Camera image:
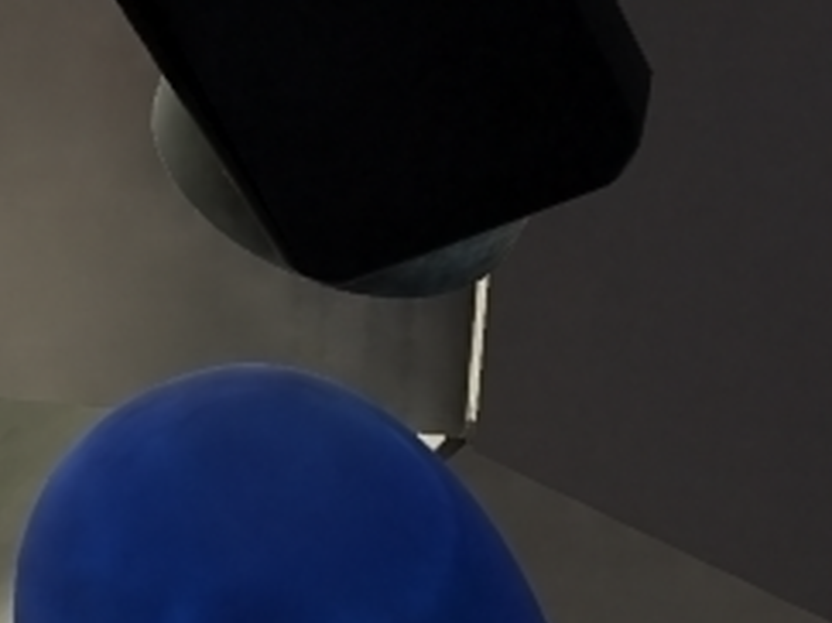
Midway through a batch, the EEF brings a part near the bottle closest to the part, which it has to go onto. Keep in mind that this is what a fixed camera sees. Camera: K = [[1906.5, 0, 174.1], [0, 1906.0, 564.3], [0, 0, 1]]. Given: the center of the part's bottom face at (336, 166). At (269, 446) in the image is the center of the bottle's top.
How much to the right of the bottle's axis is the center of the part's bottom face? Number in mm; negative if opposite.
5
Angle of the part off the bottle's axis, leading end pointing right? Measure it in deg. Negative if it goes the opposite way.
-19
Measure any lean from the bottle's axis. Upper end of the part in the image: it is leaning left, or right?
right
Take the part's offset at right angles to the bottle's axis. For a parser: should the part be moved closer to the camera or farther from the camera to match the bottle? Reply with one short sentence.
It should be moved farther from the camera.
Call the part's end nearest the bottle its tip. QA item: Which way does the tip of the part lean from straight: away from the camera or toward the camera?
The tip leans 3° away from the camera.
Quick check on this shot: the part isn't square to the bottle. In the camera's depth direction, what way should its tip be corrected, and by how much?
Toward the camera, 3°
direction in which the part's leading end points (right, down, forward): [-0.28, 0.62, 0.74]
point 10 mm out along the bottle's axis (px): (267, 344)
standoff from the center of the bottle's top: 27 mm
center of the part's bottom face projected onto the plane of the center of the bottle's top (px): (331, 468)
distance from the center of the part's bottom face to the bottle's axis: 5 mm
